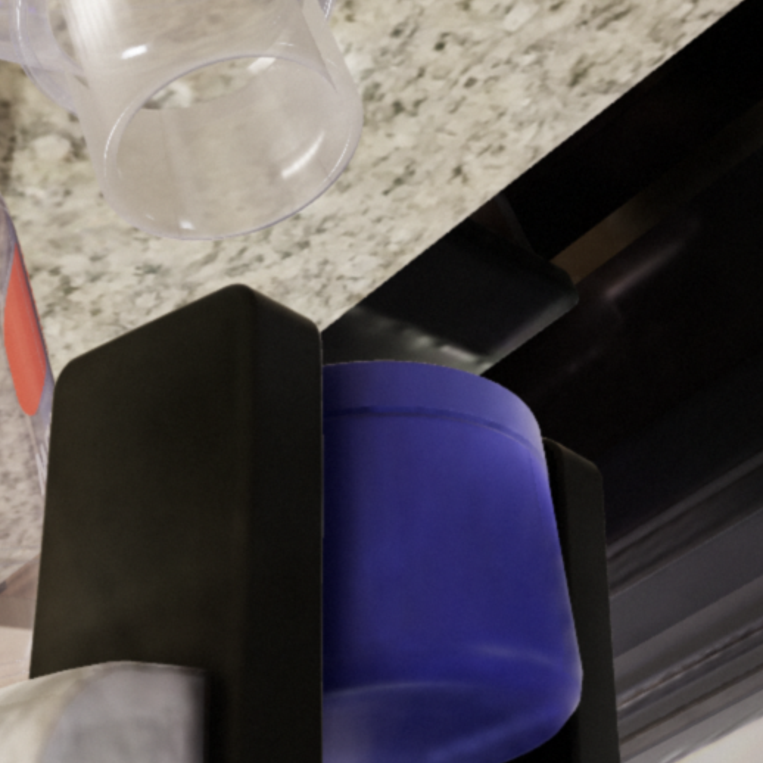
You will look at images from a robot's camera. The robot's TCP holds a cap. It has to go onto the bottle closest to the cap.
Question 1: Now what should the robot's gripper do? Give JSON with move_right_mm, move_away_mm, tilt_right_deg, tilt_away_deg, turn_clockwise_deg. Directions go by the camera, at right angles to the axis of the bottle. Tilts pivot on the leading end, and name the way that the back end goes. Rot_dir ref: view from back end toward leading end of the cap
{"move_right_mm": -0.2, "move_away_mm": -1.6, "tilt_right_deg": 12, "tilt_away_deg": 2, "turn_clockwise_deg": 0}
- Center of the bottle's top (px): [233, 149]
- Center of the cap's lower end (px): [352, 462]
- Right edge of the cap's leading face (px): [539, 430]
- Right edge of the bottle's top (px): [363, 102]
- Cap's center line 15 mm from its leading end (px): [372, 636]
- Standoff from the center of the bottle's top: 34 mm
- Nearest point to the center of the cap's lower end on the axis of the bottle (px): [346, 455]
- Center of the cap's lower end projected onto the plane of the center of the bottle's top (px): [238, 159]
